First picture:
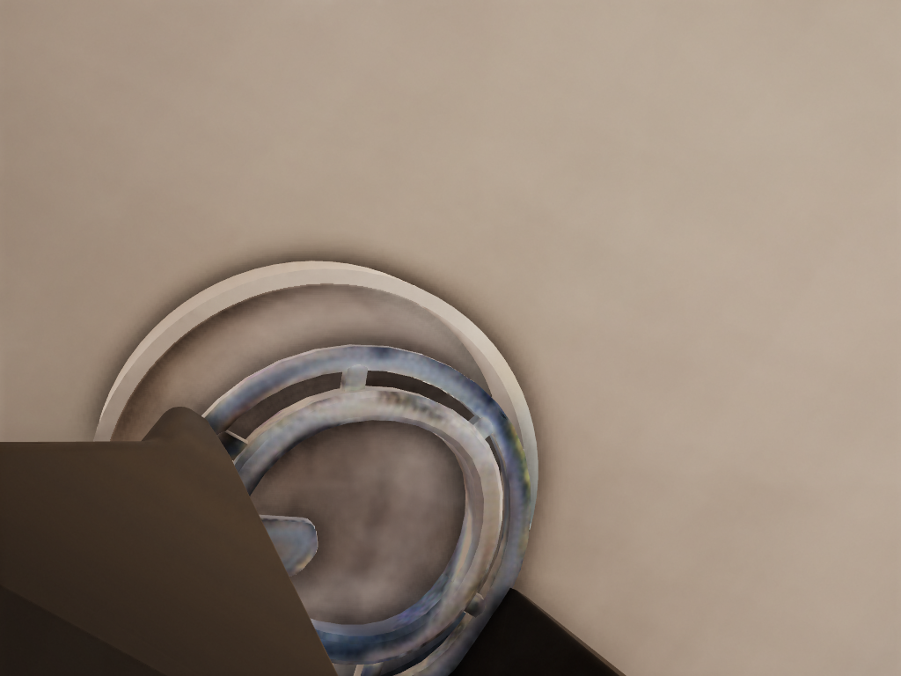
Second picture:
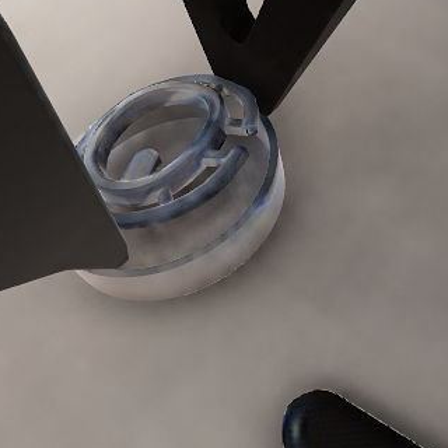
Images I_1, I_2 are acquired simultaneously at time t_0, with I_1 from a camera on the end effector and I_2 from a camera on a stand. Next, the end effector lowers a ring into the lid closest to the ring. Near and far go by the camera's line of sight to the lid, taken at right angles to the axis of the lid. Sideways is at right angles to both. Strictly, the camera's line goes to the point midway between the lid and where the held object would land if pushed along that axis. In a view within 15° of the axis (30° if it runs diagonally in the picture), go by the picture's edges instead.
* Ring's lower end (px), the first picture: (350, 534)
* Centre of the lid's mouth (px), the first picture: (324, 494)
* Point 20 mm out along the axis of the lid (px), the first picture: (361, 572)
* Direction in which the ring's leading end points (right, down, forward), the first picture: [-0.33, -0.10, 0.94]
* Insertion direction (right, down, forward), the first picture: [-0.27, -0.19, 0.94]
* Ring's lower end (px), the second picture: (165, 147)
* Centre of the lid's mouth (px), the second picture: (155, 170)
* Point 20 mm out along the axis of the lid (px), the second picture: (108, 85)
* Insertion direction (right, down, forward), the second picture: [0.25, 0.55, 0.80]
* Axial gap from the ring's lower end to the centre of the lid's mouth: 3.8 mm
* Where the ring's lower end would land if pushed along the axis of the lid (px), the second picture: (172, 161)
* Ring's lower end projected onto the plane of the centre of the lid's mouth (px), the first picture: (343, 520)
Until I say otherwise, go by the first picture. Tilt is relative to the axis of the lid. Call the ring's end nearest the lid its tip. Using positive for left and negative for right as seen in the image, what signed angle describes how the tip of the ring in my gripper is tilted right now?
5°
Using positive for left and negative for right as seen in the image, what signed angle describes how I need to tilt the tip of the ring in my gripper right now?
-5°
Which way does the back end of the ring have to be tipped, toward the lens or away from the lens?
Away from the lens
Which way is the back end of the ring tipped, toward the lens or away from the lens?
Toward the lens
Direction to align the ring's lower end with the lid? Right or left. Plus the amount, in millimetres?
Left, 0.6 mm
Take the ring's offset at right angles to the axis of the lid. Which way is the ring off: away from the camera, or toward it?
away
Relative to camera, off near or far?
Far
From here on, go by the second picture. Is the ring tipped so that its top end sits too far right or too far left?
left
